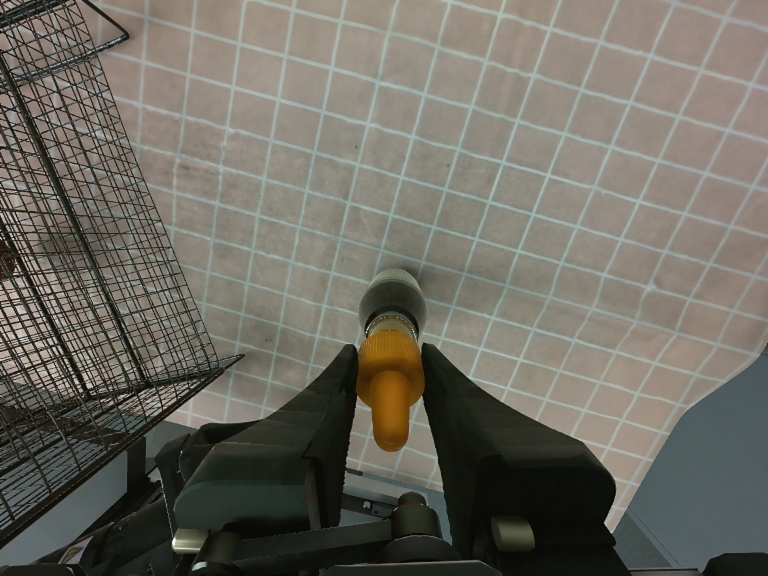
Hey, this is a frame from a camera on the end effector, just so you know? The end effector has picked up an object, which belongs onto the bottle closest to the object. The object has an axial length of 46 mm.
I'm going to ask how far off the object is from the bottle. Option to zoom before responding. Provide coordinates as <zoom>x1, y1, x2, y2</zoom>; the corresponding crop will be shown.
<zoom>310, 310, 510, 510</zoom>
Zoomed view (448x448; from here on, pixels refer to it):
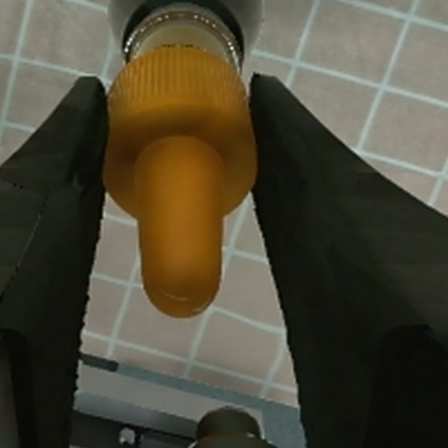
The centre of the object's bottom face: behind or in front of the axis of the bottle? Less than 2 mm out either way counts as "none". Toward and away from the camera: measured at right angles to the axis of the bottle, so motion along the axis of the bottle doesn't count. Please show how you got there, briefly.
Leading end at (177, 107), bottle at (178, 96)
Gap along the axis ≈ 4.8 mm
Pushed straight on, it lands at (178, 97)
Its miss has a component of 0.8 px away from the viewer
Scale that way ≈ 4.05 px/mm
Offset = 0.8 / 4.05 = 0.2 mm
So: none
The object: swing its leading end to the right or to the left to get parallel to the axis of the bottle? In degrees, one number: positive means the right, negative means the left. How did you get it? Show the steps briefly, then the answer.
Leading end at (177, 107)
30 mm back along its center line: (181, 216)
If it were straight, that would be at (171, 193)
The difference has a component of 12.4 px to the right
At about 6.03 px/mm, that's 12.4 / 6.03 = 2.1 mm
Its tail end leans asin(2.1 / 30) = 4° that way, so its leading end points to the left
So: 4
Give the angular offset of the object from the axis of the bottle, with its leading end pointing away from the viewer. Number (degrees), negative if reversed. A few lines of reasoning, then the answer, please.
Leading end at (177, 107)
30 mm back along its center line: (181, 216)
If it were straight, that would be at (171, 193)
The difference has a component of 22.9 px away from the viewer
At about 5.36 px/mm, that's 22.9 / 5.36 = 4.3 mm
Its tail end leans asin(4.3 / 30) = 8° that way, so its leading end points toward the viewer
So: -8
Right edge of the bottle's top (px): (234, 101)
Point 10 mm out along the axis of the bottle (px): (177, 118)
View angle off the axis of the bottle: 26 degrees
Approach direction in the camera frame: [0.06, -0.19, 0.98]
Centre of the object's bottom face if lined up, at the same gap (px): (178, 106)
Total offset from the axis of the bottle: 0.2 mm
